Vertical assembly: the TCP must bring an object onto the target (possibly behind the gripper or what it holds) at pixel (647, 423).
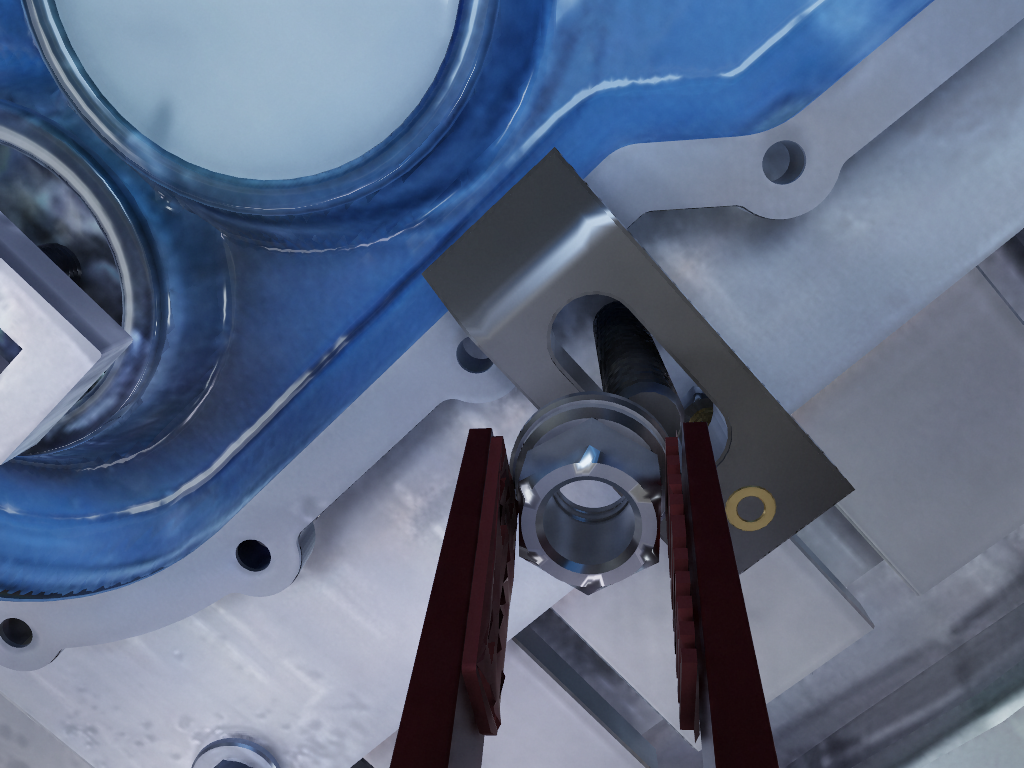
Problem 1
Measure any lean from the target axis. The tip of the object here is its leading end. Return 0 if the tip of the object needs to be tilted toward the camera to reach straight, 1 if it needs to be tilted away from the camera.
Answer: 0
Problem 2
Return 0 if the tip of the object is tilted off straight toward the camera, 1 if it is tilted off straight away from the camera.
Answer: 1
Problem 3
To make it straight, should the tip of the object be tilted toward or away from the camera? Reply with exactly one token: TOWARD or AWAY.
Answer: TOWARD
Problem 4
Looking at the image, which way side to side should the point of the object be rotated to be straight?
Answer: Left
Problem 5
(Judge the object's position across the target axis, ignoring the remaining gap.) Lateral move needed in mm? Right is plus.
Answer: 12 mm
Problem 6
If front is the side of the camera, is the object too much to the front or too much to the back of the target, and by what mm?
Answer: Too much to the back, 7 mm.
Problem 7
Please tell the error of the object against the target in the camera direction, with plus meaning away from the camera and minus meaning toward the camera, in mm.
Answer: +7 mm
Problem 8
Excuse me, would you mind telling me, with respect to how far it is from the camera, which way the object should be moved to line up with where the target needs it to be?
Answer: Nearer the camera
